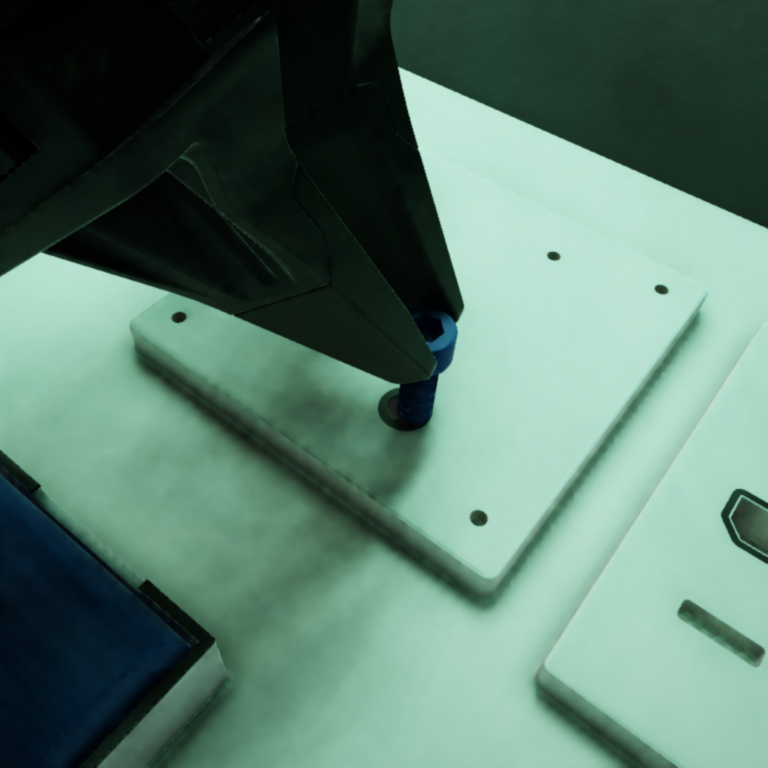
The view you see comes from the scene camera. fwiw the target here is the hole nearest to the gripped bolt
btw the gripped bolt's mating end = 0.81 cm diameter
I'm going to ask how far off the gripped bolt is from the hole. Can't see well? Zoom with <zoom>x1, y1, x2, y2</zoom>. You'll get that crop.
<zoom>320, 310, 480, 470</zoom>
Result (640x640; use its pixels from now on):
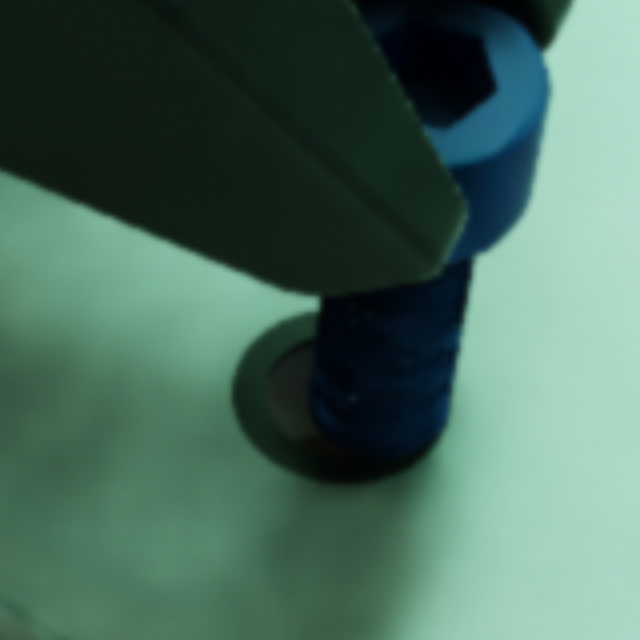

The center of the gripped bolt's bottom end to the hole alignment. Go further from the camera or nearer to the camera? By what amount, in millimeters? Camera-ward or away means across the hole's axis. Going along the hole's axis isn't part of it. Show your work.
Lower end at [377, 405], hole at [341, 394]
Gap along the axis ≈ 0.9 mm
Pushed straight in, it lands at [376, 414]
Its miss has a component of 16.2 px nearer to the camera
Scale that way ≈ 13.75 px/mm
Offset = 16.2 / 13.75 = 1.2 mm
Final answer: Further, 1.2 mm

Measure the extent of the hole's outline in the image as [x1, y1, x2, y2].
[265, 335, 417, 455]

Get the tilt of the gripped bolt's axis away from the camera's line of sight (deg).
37 degrees

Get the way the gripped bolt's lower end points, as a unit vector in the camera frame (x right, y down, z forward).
[-0.05, 0.62, 0.78]

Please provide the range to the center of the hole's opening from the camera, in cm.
17.6 cm

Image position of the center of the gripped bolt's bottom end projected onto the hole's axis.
[342, 384]
